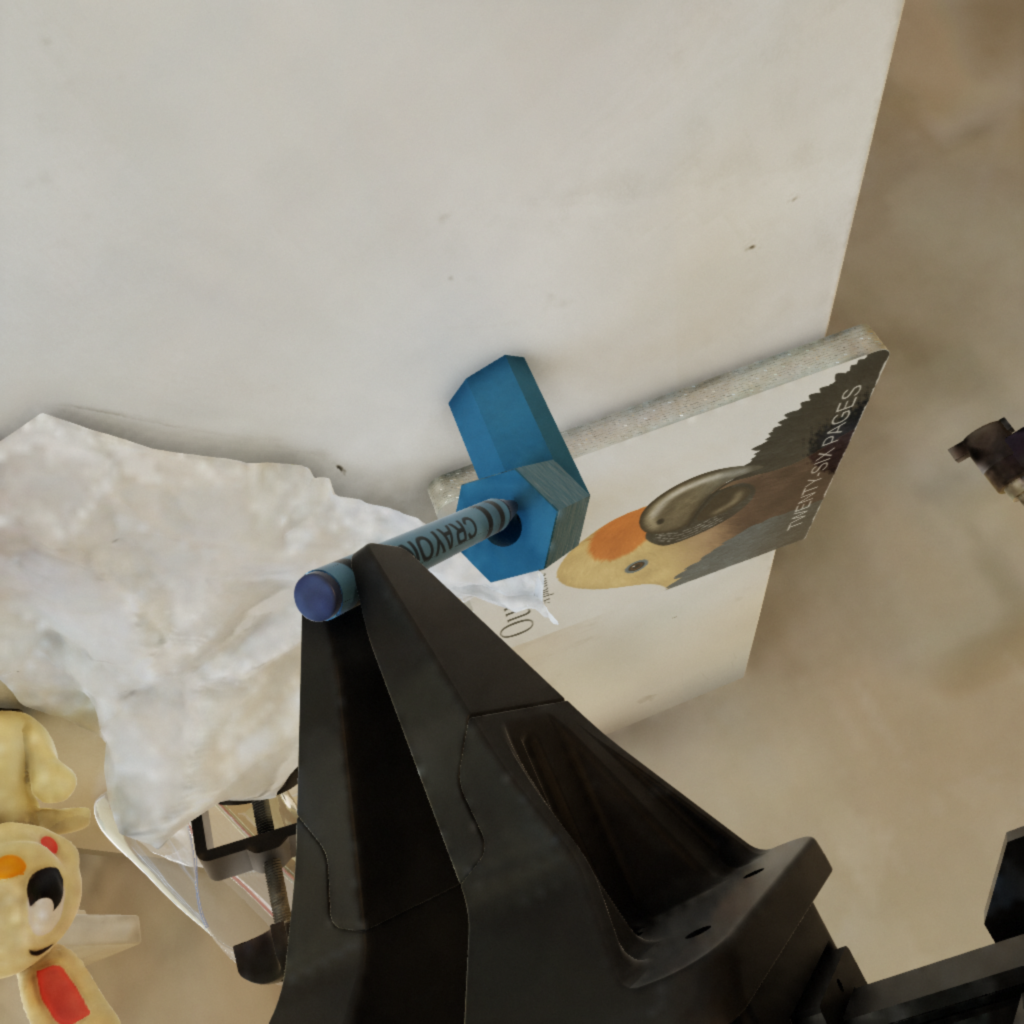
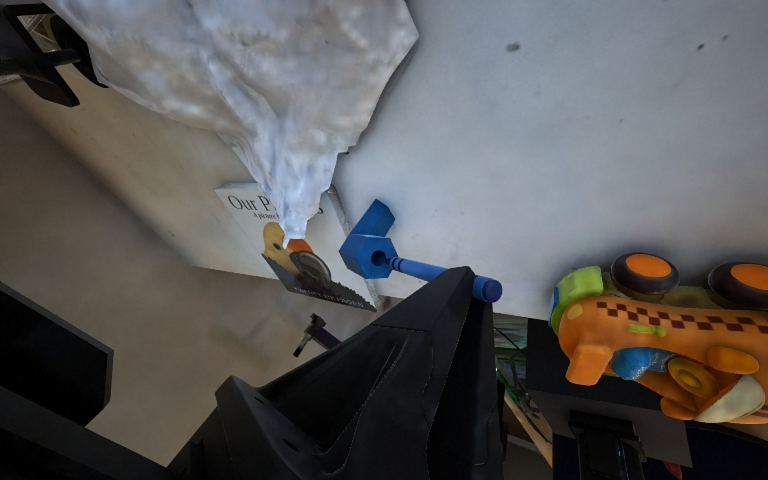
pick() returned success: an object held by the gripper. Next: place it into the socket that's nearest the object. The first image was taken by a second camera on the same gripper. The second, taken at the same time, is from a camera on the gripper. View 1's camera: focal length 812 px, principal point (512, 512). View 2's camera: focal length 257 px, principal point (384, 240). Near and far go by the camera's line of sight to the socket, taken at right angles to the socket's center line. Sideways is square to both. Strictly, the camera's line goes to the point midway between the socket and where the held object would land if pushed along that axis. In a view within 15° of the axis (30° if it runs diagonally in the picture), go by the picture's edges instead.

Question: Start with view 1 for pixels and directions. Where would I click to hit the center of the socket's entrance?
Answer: (502, 526)
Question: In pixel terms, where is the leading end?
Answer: (512, 506)
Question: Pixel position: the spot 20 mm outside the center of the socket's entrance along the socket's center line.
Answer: (474, 538)
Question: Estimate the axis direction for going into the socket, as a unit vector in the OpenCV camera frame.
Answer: [0.30, -0.12, 0.95]
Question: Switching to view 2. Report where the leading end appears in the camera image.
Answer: (387, 261)
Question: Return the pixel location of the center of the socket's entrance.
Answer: (378, 258)
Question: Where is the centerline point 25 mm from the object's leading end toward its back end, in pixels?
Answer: (405, 266)
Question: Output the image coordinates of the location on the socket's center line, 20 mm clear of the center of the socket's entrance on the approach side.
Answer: (394, 263)
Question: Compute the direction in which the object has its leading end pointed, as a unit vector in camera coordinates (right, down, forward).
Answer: [-0.39, -0.04, 0.92]
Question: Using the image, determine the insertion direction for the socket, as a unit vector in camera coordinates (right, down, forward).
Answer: [-0.44, -0.07, 0.89]
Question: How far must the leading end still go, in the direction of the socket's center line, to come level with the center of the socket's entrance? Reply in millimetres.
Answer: 0.8 mm
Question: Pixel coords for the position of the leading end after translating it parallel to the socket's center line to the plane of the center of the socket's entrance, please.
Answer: (386, 260)
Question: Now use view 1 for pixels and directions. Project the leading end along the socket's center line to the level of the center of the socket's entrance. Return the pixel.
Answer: (513, 506)
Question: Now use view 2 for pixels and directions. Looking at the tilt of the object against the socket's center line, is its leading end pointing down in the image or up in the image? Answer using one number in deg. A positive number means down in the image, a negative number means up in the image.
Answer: 1
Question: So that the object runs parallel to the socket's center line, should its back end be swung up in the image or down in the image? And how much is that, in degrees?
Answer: Down, 1°
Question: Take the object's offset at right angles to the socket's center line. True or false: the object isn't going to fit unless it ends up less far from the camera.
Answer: True
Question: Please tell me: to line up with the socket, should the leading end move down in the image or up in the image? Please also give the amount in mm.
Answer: Up, 0.1 mm
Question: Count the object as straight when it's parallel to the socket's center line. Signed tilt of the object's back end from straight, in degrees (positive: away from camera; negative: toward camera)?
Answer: -3°
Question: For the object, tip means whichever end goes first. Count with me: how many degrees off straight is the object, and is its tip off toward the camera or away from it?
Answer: 3 degrees, away from the camera.
